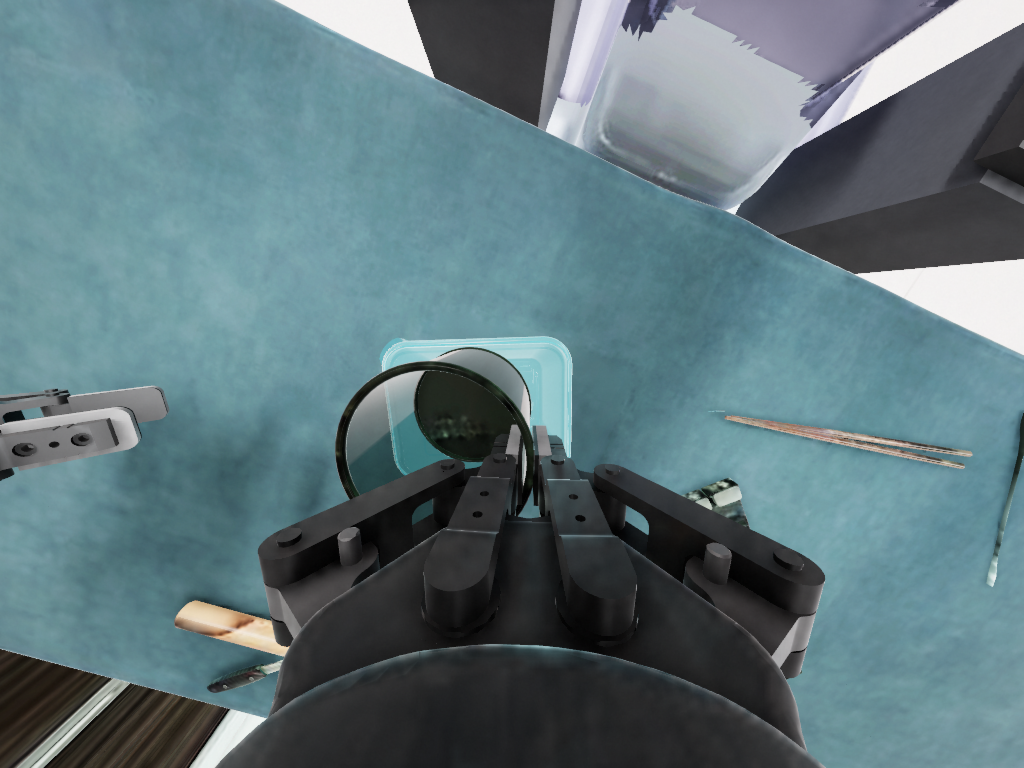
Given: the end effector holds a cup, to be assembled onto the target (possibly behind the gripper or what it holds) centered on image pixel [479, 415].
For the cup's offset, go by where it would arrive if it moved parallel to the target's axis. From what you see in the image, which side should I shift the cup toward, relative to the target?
The right
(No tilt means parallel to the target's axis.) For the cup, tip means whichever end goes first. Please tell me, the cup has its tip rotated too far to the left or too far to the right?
Too far to the right.
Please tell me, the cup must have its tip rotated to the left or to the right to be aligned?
To the left.
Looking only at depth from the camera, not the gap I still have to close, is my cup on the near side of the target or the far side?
It's on the near side.
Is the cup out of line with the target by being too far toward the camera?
Yes
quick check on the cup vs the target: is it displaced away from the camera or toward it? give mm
toward the camera, 9.8 mm
